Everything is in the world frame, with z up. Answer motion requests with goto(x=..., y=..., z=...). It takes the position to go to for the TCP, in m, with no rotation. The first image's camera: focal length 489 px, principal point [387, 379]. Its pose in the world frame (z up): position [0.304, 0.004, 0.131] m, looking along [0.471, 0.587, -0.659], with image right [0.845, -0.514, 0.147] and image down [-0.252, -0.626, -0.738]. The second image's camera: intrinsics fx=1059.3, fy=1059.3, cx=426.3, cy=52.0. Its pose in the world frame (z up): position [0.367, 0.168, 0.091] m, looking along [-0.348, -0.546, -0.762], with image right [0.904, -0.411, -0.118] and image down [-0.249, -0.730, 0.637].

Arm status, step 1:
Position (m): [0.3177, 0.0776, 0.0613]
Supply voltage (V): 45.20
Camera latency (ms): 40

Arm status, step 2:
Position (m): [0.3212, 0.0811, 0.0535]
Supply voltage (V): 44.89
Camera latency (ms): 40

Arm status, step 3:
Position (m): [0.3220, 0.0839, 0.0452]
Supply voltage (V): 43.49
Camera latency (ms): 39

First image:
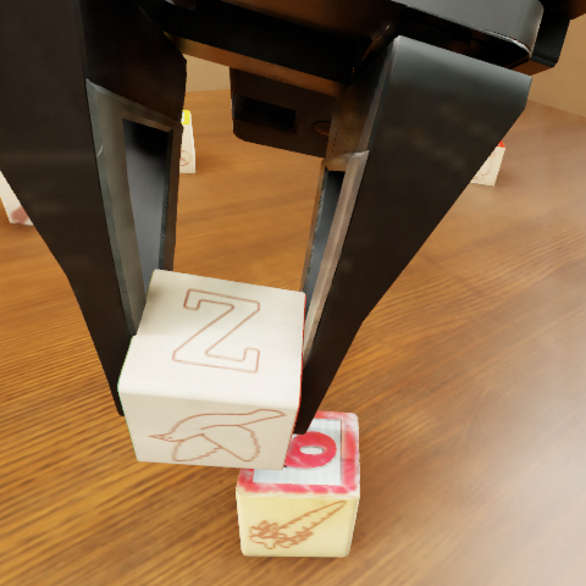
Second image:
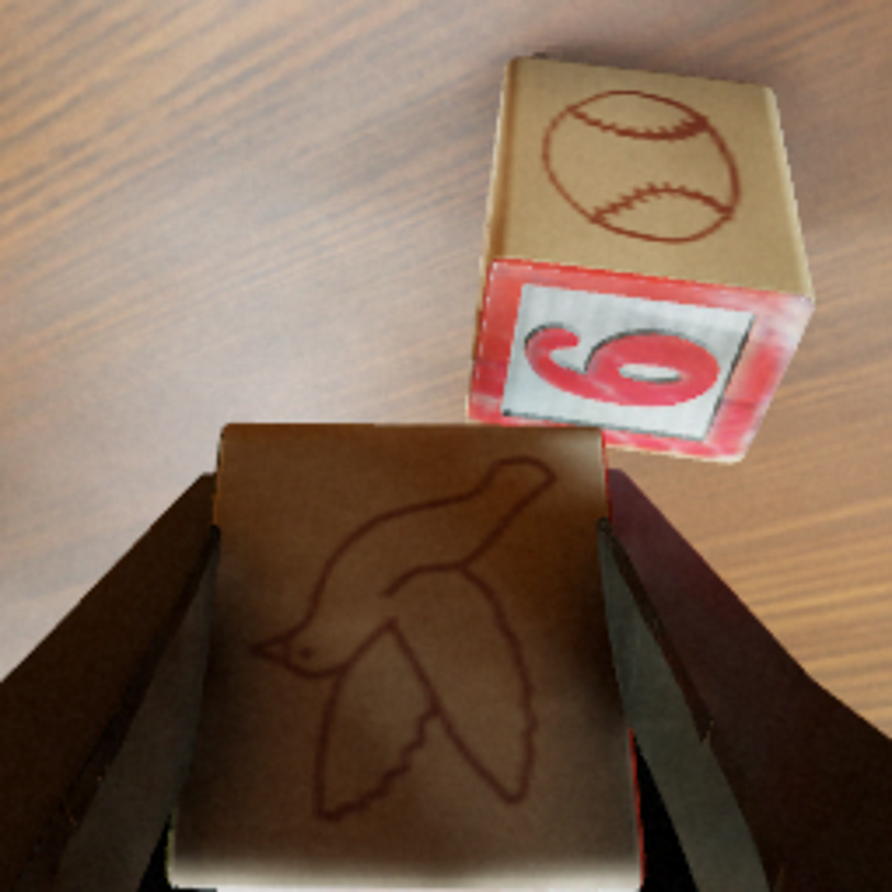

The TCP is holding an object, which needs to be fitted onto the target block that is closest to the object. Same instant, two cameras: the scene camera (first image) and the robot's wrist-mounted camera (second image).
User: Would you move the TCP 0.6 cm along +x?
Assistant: goto(x=0.3280, y=0.0839, z=0.0452)

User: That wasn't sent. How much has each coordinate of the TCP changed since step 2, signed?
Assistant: [0.0008, 0.0028, -0.0083]
